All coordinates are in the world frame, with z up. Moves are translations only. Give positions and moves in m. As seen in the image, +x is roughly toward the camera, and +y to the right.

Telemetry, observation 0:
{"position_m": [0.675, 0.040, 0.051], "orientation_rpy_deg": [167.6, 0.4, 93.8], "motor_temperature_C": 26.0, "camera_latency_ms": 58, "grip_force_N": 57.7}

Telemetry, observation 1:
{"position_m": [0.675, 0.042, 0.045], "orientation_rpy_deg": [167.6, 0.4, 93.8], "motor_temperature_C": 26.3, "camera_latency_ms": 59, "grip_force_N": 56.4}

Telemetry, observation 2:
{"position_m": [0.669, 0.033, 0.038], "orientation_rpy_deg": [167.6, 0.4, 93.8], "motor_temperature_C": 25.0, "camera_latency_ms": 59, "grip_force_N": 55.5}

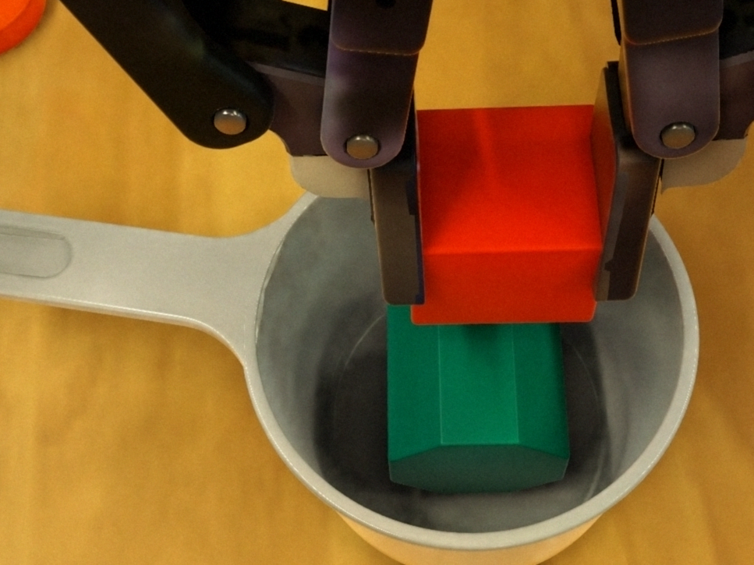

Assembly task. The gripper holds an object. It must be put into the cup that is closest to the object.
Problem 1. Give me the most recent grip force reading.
55.5 N
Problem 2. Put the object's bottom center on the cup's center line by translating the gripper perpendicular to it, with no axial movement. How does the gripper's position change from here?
[0.012, -0.006, 0.000]
